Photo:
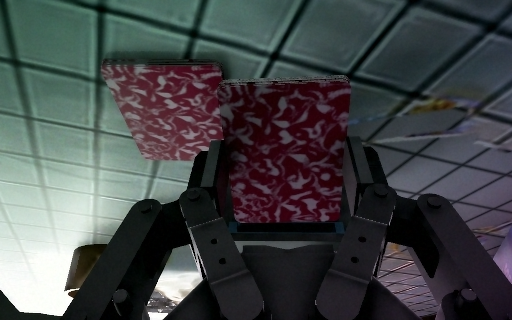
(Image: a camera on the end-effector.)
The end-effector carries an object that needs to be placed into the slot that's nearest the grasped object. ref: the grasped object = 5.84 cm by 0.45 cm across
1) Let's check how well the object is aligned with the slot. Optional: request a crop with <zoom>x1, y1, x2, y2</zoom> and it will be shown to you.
<zoom>140, 40, 380, 280</zoom>
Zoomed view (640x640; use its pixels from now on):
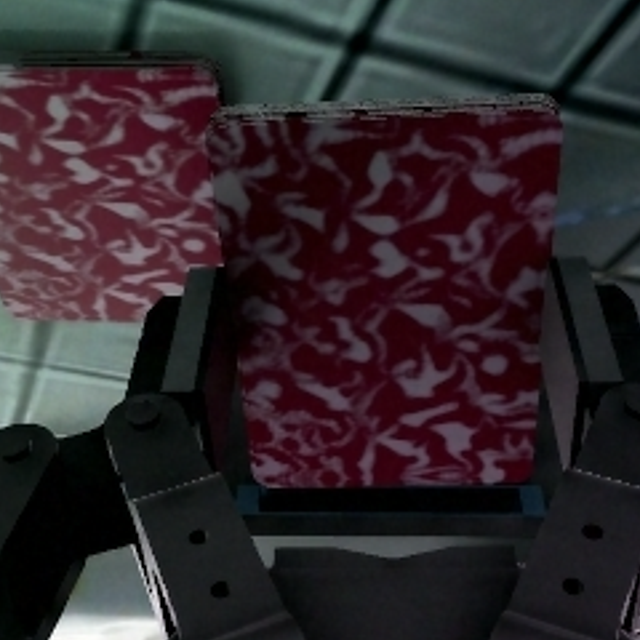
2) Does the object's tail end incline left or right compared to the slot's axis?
left
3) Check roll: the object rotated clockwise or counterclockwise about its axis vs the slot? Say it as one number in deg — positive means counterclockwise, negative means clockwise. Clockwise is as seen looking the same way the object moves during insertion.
0
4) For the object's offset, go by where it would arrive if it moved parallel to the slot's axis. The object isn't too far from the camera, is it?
No, it isn't.
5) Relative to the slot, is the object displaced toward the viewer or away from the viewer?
Toward the viewer
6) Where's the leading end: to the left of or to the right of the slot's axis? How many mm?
0.0 mm
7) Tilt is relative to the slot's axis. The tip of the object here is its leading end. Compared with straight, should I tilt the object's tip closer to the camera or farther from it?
Farther from the camera.
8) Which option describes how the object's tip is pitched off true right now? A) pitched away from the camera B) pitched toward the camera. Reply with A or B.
B
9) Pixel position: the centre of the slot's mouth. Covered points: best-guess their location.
(389, 500)
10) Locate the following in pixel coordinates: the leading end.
(390, 478)
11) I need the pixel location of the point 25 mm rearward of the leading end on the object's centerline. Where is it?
(388, 393)
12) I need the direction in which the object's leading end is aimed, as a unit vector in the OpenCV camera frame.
[0.06, 0.77, 0.64]
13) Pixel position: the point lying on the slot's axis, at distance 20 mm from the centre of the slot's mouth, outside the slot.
(391, 466)
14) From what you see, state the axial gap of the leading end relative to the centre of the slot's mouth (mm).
18.5
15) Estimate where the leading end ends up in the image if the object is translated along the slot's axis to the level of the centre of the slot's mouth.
(388, 508)
